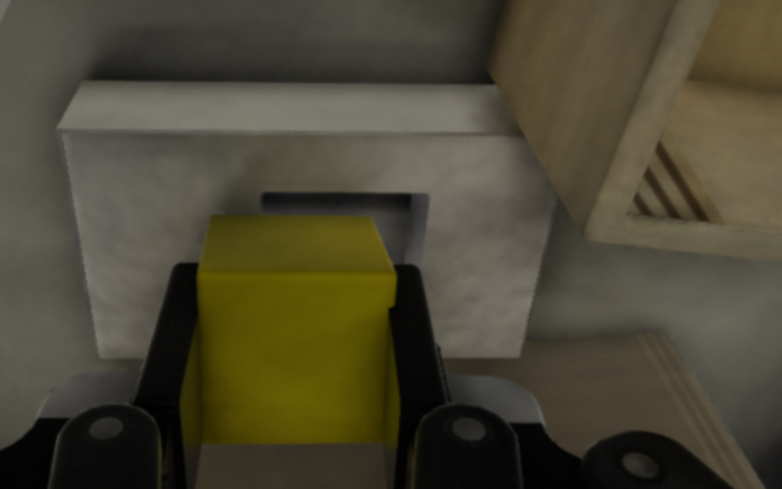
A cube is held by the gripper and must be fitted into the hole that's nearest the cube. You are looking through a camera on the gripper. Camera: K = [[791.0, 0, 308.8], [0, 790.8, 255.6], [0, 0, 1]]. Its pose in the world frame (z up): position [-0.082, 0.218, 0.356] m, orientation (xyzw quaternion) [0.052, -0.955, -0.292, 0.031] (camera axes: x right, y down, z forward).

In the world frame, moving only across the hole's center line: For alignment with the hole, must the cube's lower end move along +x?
no
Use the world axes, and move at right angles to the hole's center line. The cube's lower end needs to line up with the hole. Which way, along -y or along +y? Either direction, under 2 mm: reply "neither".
-y
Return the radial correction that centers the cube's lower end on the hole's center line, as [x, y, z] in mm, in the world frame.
[-9.9, -3.0, 0.0]
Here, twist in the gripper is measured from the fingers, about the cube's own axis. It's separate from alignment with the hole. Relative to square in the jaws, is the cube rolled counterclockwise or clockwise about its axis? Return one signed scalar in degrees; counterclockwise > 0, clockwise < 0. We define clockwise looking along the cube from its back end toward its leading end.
-0.5
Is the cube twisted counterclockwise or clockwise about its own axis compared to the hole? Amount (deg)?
clockwise, 0.9 degrees
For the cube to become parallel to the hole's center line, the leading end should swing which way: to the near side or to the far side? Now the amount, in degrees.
near side, 14.3 degrees
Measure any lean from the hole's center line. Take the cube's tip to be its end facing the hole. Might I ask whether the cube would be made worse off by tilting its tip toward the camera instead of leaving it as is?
No
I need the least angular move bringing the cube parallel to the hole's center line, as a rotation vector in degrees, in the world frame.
[-15, 0, 0]
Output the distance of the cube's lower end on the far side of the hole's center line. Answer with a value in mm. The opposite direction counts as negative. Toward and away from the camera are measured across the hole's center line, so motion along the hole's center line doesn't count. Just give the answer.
1.2
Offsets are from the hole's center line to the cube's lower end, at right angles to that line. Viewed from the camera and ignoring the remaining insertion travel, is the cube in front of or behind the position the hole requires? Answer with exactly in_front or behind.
behind
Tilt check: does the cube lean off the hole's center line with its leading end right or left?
left
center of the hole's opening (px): (341, 262)
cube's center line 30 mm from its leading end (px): (296, 362)
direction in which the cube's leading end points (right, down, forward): [-0.06, -0.34, 0.94]
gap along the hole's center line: 6.0 mm
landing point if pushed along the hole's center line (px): (289, 271)
